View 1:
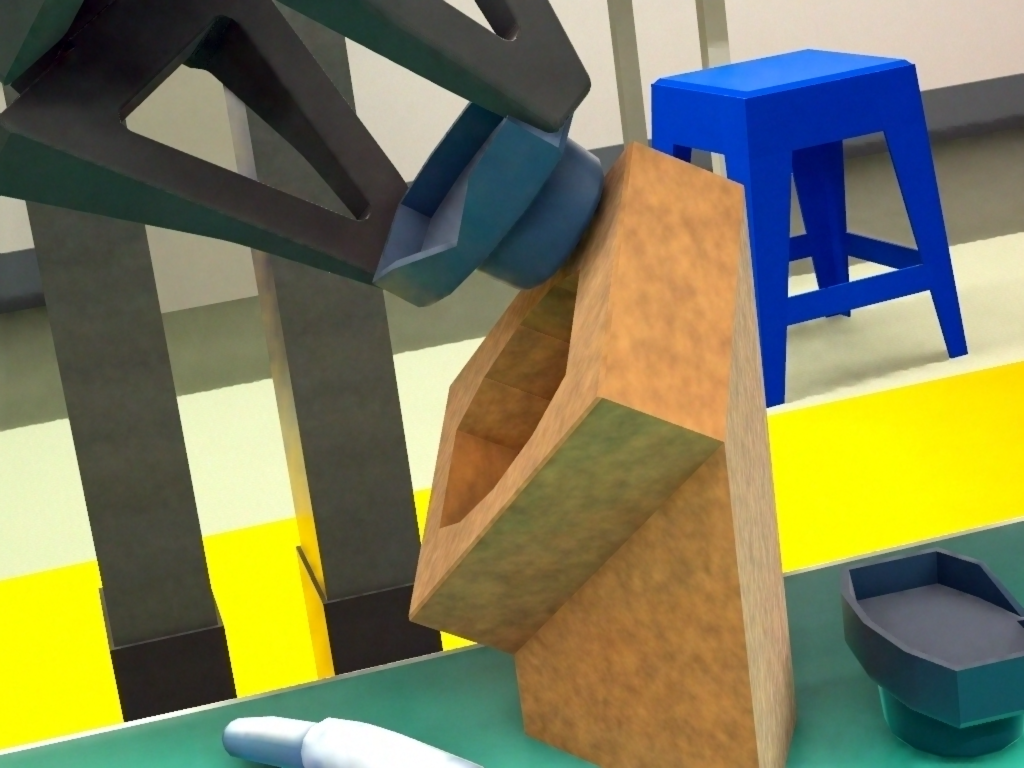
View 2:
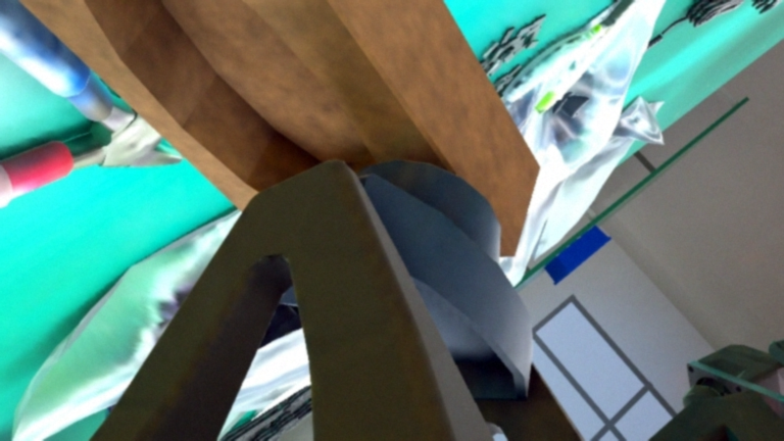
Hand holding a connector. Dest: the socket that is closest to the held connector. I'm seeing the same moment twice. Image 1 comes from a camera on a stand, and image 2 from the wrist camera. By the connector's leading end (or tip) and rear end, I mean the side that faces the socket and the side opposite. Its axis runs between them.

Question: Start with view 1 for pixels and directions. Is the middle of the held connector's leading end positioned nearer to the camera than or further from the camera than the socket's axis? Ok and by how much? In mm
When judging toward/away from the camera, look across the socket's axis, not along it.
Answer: nearer, 5.3 mm
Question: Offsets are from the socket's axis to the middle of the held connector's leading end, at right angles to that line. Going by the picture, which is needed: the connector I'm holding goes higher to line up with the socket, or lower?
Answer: lower
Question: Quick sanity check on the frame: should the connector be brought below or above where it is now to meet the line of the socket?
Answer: Below
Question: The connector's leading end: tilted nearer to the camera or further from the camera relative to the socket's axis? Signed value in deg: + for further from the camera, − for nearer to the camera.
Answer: 1
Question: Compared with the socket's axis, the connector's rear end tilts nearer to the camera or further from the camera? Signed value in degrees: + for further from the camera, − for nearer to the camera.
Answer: -1
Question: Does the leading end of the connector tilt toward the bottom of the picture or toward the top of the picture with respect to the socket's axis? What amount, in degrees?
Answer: down, 7°
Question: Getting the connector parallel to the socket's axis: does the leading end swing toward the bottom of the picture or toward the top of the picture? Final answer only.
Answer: up
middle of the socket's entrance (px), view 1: (506, 404)
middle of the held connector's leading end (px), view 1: (566, 228)
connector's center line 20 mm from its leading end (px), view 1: (466, 175)
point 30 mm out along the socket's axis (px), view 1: (348, 347)
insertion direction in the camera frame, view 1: [0.91, 0.33, 0.25]
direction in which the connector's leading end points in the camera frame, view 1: [0.86, 0.44, 0.27]
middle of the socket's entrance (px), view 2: (248, 111)
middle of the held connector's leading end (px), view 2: (426, 207)
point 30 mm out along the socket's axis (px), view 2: (156, 263)
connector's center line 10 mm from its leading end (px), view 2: (414, 259)
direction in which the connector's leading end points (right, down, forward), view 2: [0.21, -0.83, 0.51]
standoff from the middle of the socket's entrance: 2.4 mm
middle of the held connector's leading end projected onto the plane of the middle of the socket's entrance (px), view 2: (430, 195)
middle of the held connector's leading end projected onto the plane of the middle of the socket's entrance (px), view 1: (578, 233)
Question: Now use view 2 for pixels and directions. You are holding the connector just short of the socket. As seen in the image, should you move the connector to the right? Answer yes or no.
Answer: No
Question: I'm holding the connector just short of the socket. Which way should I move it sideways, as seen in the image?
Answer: Left.
